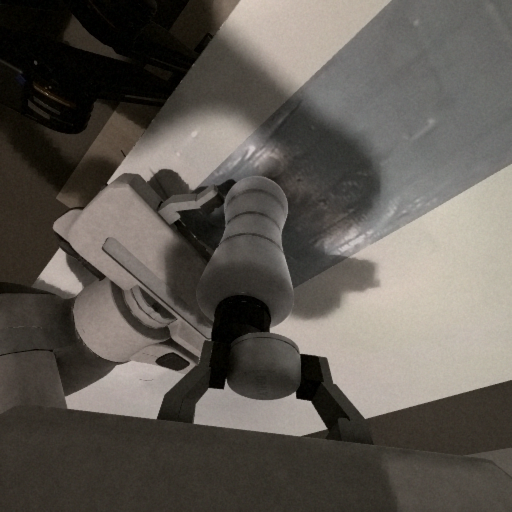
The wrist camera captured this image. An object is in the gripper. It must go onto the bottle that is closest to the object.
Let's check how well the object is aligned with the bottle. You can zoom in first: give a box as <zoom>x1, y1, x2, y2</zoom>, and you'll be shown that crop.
<zoom>200, 270, 370, 440</zoom>
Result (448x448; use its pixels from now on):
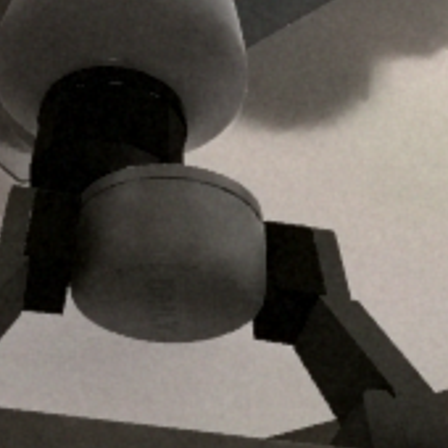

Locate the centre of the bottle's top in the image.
(105, 185)

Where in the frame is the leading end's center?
(168, 217)

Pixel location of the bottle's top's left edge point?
(27, 179)

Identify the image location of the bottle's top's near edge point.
(107, 136)

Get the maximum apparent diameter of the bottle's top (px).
152

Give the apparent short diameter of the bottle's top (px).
90

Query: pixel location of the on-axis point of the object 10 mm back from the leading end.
(167, 262)

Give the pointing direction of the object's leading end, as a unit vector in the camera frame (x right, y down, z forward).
[0.04, -0.64, 0.77]

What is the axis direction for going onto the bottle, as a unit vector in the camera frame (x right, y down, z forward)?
[0.06, -0.61, 0.79]

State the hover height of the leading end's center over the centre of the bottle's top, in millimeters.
6

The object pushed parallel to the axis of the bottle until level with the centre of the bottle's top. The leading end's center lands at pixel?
(169, 193)

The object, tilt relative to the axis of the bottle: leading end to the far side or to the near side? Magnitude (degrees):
2 degrees to the near side

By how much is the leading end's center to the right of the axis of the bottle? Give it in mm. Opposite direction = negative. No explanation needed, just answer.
+14

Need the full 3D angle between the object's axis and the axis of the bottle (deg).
2
